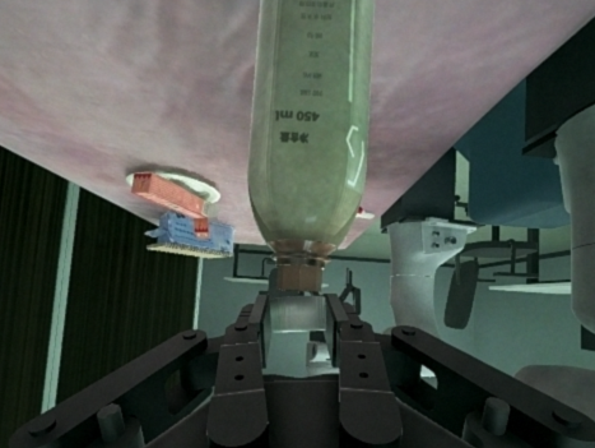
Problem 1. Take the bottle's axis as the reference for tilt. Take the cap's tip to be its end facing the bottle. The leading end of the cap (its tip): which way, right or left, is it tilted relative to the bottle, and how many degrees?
Left, 6°
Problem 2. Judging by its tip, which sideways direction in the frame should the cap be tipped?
Right
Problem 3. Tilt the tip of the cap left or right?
Right
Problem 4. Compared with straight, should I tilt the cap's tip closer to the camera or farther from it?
Closer to the camera.
